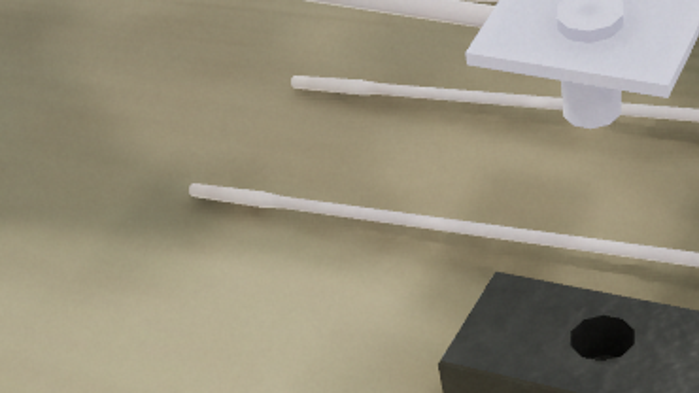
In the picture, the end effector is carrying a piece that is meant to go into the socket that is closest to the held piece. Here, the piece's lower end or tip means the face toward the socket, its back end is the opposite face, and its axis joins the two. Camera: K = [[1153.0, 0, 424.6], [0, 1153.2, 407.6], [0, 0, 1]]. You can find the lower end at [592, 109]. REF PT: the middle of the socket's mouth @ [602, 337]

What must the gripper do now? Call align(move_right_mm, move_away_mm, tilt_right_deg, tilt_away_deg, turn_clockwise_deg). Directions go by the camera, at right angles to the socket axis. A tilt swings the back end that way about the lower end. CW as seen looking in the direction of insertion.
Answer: align(0.0, 0.3, -1, 6, 0)
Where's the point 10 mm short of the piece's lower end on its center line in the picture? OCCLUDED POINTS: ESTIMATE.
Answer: [590, 26]
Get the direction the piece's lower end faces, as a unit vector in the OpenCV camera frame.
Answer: [0.13, 0.60, 0.79]
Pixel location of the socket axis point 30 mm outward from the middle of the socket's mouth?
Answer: [592, 133]
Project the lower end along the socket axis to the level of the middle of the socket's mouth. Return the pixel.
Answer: [602, 339]
